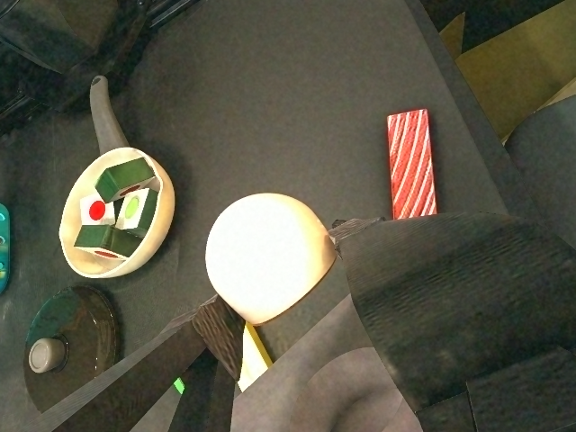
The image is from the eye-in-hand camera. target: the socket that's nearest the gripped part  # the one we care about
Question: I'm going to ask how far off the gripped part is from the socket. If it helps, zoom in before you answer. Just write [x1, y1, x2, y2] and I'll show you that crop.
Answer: [170, 112, 490, 432]
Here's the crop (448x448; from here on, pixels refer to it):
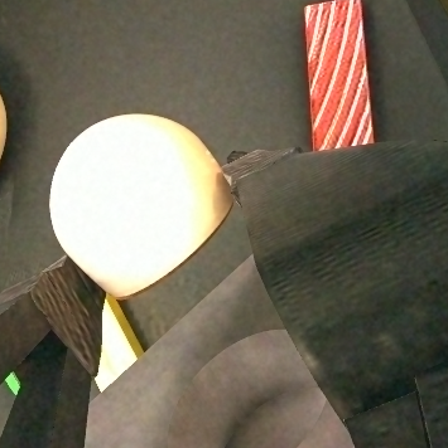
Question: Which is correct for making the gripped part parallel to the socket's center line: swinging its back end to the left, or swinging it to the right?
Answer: right
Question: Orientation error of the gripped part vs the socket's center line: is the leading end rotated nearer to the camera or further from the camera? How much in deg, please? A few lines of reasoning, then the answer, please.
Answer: If it were straight, the gripped part would be seen about 73° from end-on
It's seen about 74° from end-on
Its back end leans 74 - 73 = 1° further from the camera, so its leading end points nearer to the camera
=> 1° nearer
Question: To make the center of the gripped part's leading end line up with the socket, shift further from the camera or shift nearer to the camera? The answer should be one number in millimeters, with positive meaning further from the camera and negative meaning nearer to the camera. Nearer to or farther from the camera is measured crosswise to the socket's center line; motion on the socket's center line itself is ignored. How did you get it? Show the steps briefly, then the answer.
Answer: Leading end at (173, 241), socket at (244, 396)
Gap along the axis ≈ 36.5 mm
Pushed straight in, it lands at (257, 364)
Its miss has a component of 17.5 px further from the camera
Scale that way ≈ 2.73 px/mm
Offset = 17.5 / 2.73 = 6.4 mm
=> -6.4
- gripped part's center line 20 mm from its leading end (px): (117, 174)
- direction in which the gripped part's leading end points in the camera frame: [0.63, 0.77, 0.11]
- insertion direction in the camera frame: [0.55, 0.83, 0.12]
